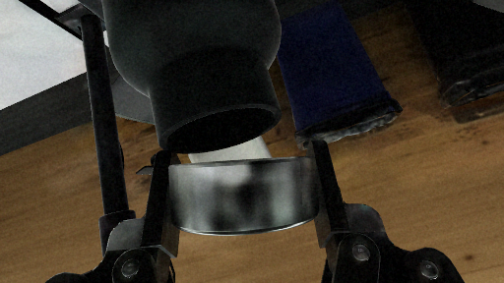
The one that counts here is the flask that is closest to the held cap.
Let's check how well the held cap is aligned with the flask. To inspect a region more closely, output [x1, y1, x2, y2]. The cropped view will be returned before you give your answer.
[80, 33, 330, 283]
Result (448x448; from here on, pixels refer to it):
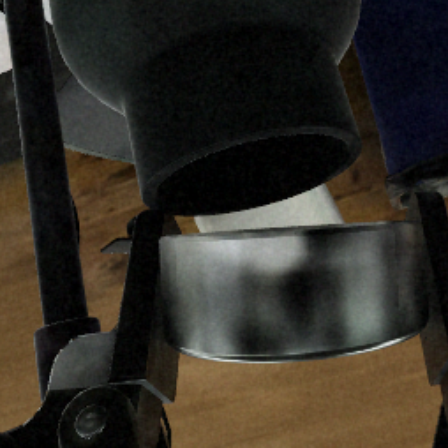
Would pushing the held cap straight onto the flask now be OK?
Not yet. Swing the held cap's tail end 12 degrees to the right and 13 degrees toward the viewer, pivoting on its leading end. Shift the held cap 4.7 mm to the left and 4.4 mm toward the viewer. Then push it straight on.
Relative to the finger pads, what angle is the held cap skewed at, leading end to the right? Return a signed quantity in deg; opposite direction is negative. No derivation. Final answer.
0
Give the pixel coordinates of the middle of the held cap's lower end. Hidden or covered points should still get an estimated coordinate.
(291, 228)
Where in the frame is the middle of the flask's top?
(256, 178)
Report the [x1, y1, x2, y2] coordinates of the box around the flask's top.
[141, 127, 363, 216]
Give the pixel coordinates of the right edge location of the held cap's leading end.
(417, 220)
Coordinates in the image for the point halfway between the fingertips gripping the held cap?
(291, 205)
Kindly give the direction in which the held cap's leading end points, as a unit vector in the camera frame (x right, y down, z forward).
[-0.06, -1.00, 0.05]
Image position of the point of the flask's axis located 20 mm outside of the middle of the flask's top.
(279, 267)
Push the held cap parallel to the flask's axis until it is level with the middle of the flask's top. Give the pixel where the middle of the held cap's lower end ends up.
(278, 179)
